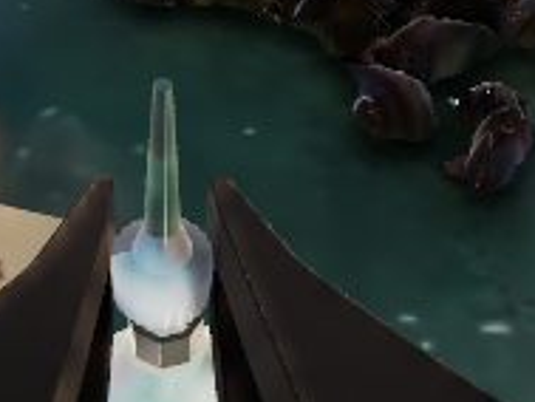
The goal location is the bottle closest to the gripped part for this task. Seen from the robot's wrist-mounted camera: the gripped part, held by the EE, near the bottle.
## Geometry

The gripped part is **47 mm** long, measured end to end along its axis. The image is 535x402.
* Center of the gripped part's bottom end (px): (161, 286)
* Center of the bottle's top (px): (165, 313)
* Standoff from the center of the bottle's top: 0.31 cm
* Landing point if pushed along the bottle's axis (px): (162, 298)
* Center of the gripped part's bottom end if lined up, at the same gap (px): (164, 302)
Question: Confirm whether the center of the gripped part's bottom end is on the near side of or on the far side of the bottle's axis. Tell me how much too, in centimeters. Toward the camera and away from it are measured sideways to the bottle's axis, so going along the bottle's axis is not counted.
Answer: 0.32 cm to the far side
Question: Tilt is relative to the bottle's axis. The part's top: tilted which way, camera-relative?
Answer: Toward the camera.
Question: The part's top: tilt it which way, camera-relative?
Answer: Away from the camera.
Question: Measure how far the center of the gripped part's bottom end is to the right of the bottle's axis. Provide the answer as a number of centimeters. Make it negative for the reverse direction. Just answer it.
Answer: -0.04
